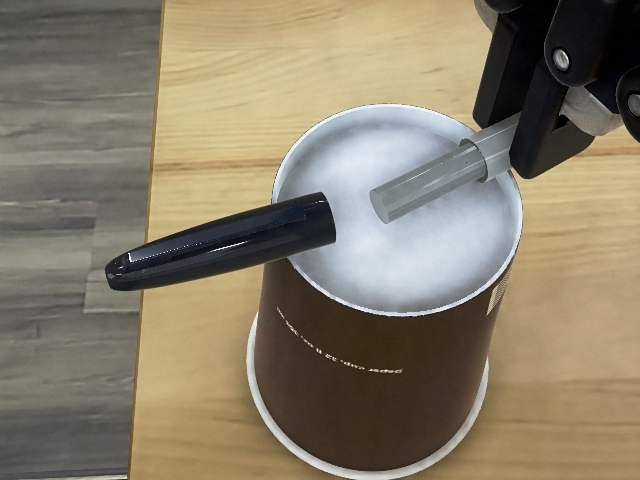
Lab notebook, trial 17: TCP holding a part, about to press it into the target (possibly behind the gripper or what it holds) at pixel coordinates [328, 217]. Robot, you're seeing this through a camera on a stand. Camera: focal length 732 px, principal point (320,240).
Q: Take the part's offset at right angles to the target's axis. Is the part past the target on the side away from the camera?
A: Yes
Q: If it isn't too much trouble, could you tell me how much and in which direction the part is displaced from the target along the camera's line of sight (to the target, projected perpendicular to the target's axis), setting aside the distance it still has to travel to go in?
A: 2.7 mm away from the camera
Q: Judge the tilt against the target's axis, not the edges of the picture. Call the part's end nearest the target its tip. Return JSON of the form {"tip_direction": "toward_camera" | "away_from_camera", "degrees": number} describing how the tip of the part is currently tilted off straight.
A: {"tip_direction": "toward_camera", "degrees": 3}
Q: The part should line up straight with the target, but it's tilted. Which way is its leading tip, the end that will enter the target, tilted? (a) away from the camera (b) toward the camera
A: b
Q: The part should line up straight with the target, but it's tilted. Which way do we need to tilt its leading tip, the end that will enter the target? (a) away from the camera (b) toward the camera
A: a
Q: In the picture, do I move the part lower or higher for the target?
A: Move it higher in the picture.
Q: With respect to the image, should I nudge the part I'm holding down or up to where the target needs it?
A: up
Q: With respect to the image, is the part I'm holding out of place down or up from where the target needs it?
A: down
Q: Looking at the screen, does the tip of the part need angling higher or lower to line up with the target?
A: Higher
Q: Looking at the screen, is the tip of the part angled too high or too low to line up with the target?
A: Too low
